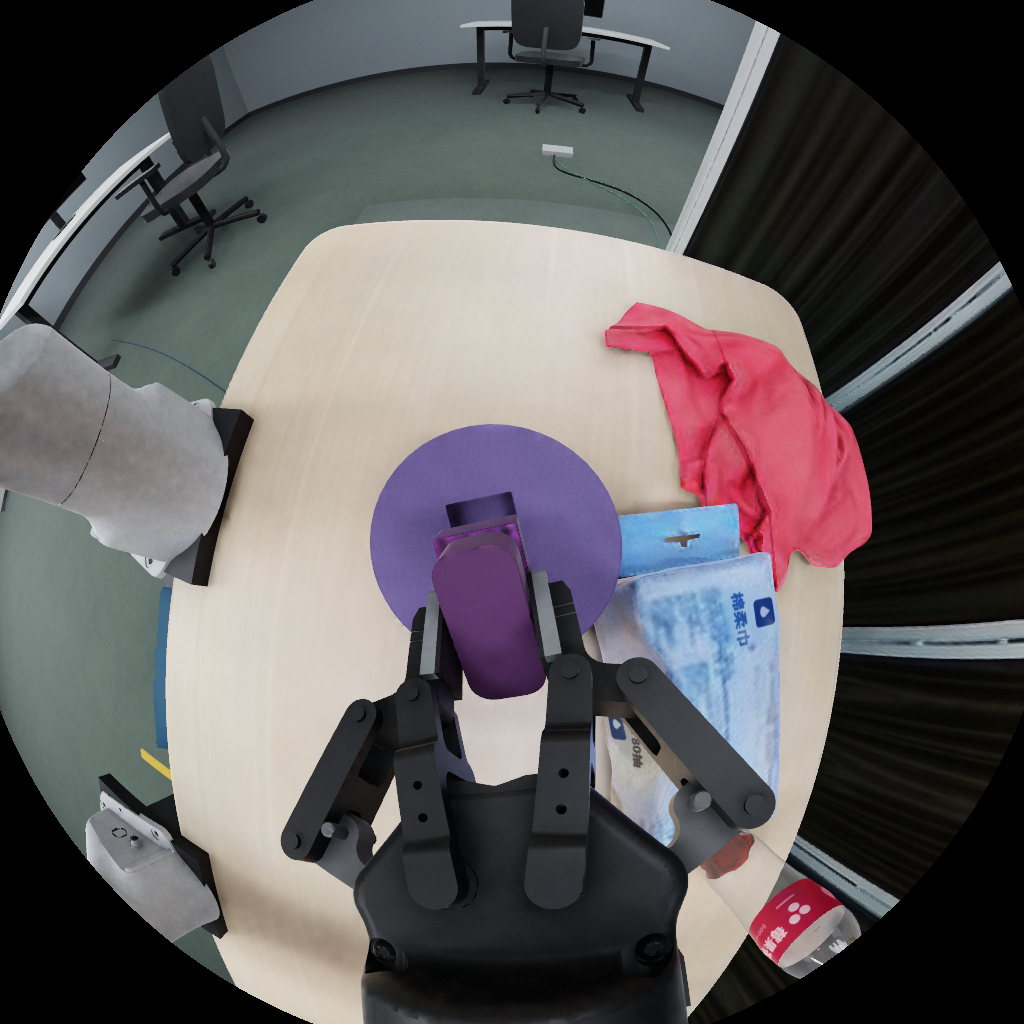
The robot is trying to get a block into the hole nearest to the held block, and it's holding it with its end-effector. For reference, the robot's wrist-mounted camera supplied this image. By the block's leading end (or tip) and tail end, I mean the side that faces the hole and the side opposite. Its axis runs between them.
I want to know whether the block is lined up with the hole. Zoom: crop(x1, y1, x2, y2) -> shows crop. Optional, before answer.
crop(320, 400, 620, 700)
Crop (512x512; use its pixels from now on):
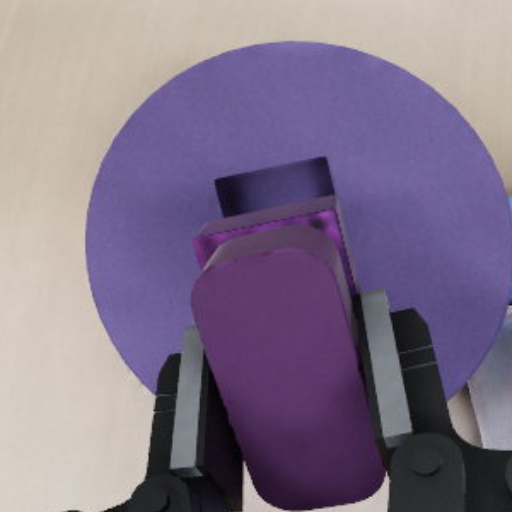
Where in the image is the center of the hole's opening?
(294, 269)
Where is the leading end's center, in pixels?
(303, 329)
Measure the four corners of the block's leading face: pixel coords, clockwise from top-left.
(205, 221), (337, 192), (392, 423), (274, 444)
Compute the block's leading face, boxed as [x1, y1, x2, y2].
[205, 192, 392, 444]
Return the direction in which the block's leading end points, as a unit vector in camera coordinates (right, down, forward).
[0.03, -0.21, 0.98]
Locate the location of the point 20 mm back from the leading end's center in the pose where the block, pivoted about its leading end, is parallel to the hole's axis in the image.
(296, 367)
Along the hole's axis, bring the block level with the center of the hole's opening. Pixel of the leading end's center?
(315, 263)
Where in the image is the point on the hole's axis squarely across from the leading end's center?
(276, 336)
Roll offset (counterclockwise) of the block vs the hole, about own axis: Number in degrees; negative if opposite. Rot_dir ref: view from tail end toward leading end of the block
1
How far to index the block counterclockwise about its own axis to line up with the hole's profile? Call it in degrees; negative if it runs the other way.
-1
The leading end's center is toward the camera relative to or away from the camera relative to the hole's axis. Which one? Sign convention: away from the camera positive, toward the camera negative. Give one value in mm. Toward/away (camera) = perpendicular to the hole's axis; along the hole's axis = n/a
-3.3
